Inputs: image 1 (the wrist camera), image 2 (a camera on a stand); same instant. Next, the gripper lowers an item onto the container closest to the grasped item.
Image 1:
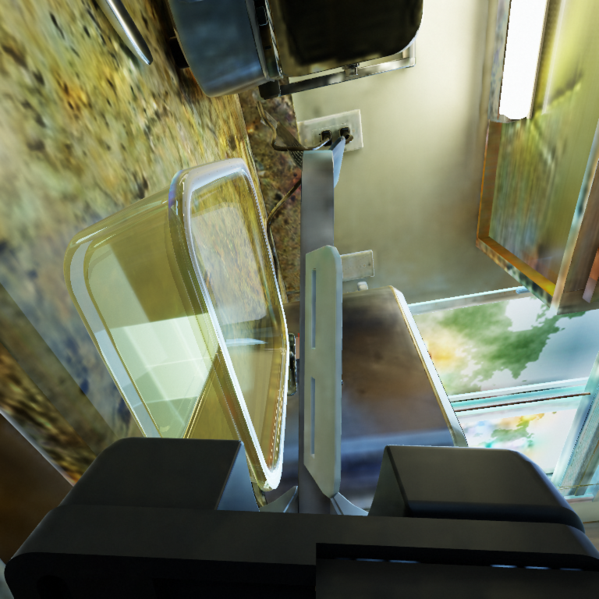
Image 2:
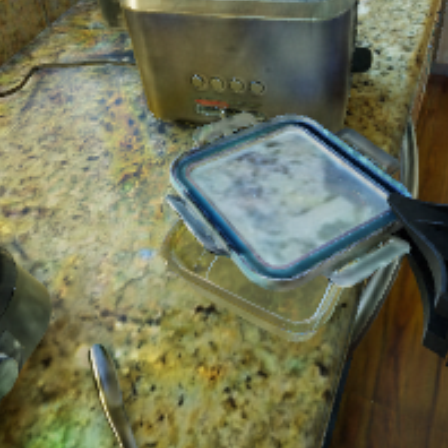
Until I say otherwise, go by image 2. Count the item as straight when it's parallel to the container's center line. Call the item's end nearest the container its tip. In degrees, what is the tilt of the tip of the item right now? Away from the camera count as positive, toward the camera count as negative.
-7.6°

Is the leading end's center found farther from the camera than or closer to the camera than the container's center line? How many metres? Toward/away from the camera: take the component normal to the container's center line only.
farther, 0.0191 m

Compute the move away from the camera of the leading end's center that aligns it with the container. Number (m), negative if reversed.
-0.0191

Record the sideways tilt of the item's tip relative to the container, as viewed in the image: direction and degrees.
Left, 6.9°
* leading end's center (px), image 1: x=306, y=334
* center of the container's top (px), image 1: x=260, y=300
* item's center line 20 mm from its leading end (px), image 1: x=338, y=335
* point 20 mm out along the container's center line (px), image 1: x=292, y=294
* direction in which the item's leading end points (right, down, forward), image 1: [-1.00, -0.01, 0.05]
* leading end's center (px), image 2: x=285, y=191
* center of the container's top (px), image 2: x=268, y=225
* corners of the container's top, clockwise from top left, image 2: x=233, y=143, x=384, y=193, x=319, y=344, x=147, y=258
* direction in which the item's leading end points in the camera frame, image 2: [0.01, 0.84, 0.54]
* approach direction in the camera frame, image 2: [0.13, 0.76, 0.63]
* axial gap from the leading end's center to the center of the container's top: 0.0238 m
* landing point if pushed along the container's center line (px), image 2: x=286, y=207
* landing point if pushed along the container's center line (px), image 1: x=268, y=340
